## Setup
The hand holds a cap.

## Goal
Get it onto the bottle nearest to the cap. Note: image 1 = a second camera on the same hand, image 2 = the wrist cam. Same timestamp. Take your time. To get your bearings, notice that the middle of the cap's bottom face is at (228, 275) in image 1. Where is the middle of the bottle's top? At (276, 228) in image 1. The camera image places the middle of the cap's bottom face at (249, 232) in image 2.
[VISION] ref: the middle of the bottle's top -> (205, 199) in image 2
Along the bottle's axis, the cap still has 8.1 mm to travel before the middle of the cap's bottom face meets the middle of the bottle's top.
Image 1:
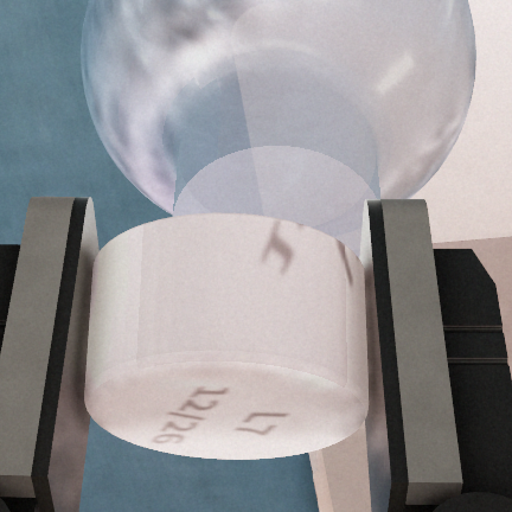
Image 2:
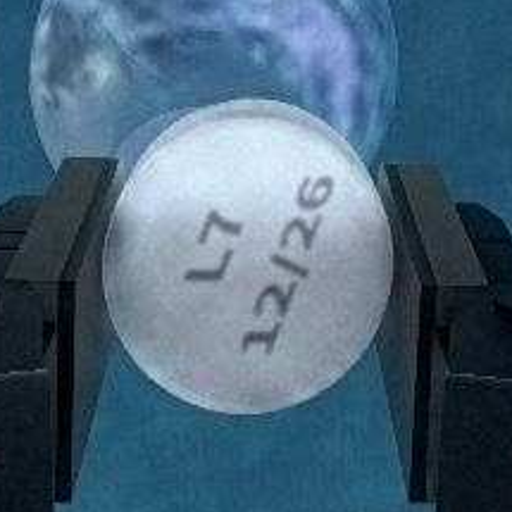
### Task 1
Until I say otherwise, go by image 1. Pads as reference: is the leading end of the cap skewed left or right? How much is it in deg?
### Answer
0°
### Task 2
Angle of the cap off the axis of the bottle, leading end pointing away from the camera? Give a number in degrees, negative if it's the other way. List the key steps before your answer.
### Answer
If it were straight, the cap would be seen about 43° from end-on
It's seen about 65° from end-on
Its tail end leans 65 - 43 = 22° farther from the camera, so its leading end points closer to the camera
Answer: -22
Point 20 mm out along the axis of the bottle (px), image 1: (275, 349)
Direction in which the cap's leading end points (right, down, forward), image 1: [0.04, -0.82, 0.57]
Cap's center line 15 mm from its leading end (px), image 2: (250, 257)
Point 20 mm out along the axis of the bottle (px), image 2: (198, 292)
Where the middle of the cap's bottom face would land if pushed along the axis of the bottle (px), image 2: (249, 197)
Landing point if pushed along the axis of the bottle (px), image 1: (231, 229)
